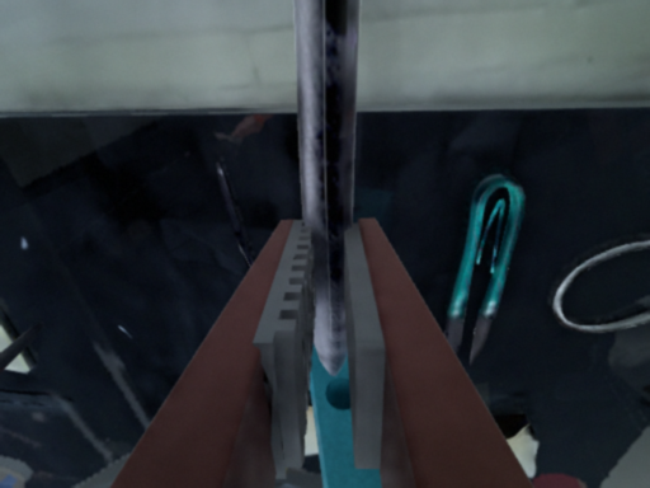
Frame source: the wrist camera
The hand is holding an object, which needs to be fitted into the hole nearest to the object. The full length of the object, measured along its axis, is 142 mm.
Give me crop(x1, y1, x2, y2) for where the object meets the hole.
crop(240, 260, 460, 480)
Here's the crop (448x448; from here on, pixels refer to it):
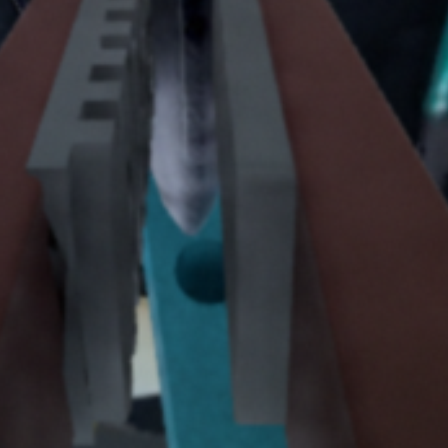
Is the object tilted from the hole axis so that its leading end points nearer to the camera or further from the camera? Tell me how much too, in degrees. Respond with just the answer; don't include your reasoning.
1.1 degrees further
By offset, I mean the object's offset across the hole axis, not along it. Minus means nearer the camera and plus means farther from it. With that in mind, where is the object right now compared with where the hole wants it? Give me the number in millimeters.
-3.1 mm
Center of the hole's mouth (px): [207, 270]
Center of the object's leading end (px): [191, 230]
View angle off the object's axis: 35.2 degrees
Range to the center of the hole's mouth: 12.1 cm
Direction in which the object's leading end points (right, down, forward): [0.03, 0.83, 0.56]
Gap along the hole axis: 14.1 mm
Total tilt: 1.3 degrees
